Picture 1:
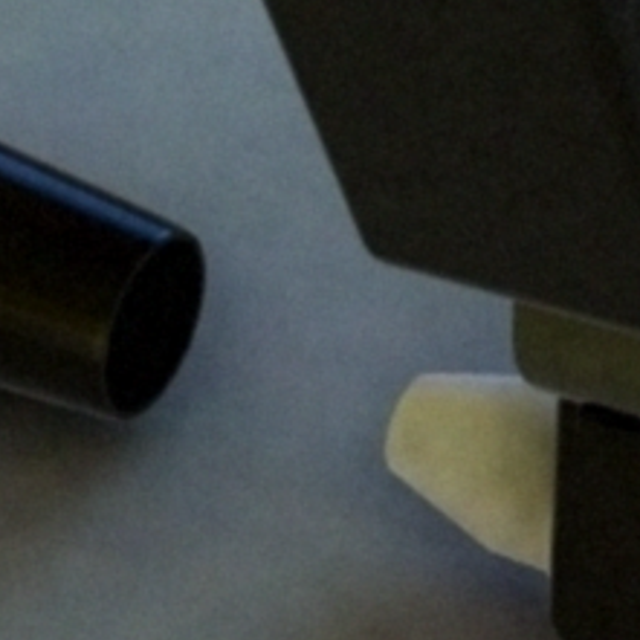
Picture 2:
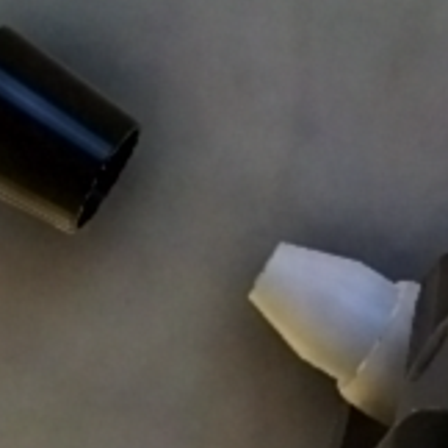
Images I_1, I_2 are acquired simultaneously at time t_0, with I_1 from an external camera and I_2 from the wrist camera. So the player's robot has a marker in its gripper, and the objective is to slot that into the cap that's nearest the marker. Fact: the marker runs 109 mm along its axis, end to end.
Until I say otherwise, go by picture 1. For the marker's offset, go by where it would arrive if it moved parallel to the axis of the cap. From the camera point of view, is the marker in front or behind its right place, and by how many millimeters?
Behind, 0.7 mm
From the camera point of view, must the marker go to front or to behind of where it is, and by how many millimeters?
To front, 0.7 mm
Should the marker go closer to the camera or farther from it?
Closer
